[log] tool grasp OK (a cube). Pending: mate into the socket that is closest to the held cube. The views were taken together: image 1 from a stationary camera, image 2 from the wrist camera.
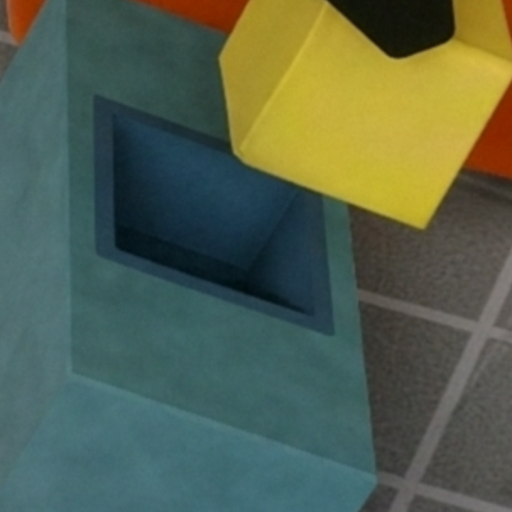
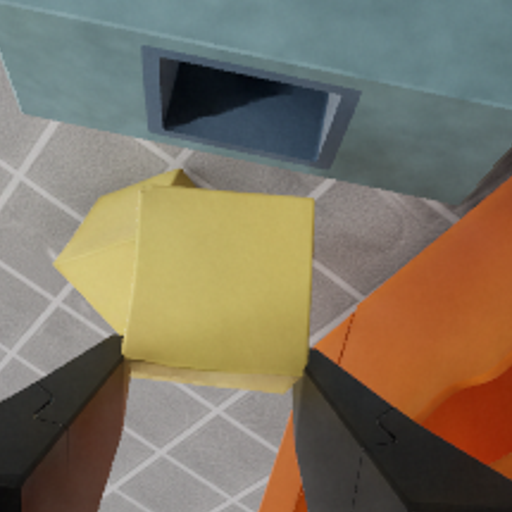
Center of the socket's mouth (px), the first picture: (211, 213)
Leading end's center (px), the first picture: (318, 144)
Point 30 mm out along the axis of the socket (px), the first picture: (293, 79)
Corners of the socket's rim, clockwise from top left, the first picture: (110, 111), (303, 181), (315, 319), (114, 248)
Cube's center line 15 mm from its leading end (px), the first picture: (359, 69)
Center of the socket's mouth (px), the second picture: (244, 113)
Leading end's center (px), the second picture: (222, 216)
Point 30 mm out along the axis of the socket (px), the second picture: (214, 247)
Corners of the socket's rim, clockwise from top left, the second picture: (158, 56), (342, 94), (316, 162), (161, 129)
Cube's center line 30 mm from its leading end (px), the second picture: (213, 357)
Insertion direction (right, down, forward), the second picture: [0.20, -0.92, 0.34]
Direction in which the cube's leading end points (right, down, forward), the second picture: [0.06, -0.94, 0.35]
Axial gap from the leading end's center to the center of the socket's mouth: 20.2 mm
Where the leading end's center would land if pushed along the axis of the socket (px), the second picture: (240, 131)
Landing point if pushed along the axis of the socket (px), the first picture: (263, 233)
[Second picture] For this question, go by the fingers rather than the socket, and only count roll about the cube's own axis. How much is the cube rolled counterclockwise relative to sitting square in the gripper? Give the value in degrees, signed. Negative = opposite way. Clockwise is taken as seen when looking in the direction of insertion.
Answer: -2
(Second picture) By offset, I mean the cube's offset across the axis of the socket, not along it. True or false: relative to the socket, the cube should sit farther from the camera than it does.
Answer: False
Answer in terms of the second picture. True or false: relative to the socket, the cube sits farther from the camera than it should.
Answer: True
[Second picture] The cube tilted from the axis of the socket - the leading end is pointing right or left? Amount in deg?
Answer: Left, 8 degrees
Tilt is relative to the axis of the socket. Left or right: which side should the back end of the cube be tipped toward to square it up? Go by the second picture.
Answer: Left
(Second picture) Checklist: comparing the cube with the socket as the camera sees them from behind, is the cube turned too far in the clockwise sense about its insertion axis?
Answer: Yes
